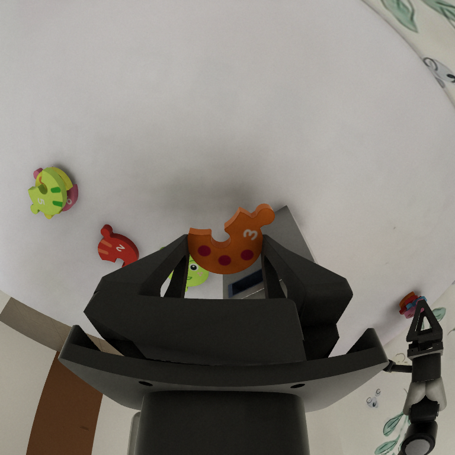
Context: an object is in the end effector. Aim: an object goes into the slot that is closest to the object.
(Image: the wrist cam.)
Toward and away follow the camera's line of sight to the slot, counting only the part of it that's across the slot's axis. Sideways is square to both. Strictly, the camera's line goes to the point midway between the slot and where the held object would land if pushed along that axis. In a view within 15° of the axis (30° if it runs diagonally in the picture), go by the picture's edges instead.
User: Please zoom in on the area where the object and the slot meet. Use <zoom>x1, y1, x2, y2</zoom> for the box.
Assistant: <zoom>180, 200, 310, 330</zoom>
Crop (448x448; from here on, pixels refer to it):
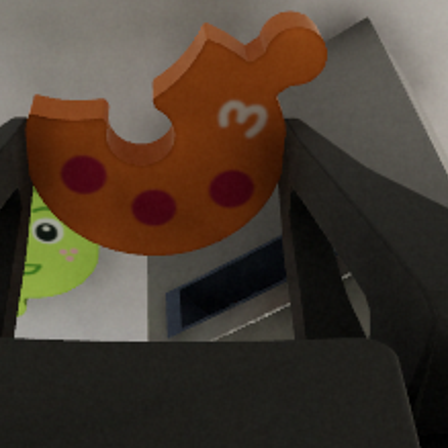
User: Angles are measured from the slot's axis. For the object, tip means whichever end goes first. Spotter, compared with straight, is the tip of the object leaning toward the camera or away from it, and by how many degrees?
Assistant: Toward the camera, 5.1°
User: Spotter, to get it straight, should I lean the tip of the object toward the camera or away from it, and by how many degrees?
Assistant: Away from the camera, 5.1°
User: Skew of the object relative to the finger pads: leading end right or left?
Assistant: Right
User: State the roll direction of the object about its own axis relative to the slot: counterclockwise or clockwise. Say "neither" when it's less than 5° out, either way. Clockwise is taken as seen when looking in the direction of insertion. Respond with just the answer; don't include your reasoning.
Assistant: neither
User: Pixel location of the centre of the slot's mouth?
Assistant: (266, 266)
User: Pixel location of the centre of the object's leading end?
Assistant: (225, 225)
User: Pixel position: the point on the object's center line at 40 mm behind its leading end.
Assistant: (106, 82)
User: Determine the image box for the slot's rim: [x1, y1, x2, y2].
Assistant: [179, 200, 364, 328]
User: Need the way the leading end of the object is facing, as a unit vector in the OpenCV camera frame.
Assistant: [0.58, 0.72, 0.38]
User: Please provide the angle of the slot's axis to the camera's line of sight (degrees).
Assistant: 47.9°
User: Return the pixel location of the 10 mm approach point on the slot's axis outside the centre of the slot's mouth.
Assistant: (241, 240)
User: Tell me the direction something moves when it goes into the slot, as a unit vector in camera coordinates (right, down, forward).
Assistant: [0.59, 0.67, 0.46]
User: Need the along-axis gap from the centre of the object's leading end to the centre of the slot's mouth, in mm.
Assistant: 16 mm
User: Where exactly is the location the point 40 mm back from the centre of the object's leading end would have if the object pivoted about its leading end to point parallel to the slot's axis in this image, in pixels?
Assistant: (103, 95)
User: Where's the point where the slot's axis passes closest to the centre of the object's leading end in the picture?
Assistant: (226, 224)
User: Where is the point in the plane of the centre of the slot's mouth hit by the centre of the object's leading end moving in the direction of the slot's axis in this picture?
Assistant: (265, 267)
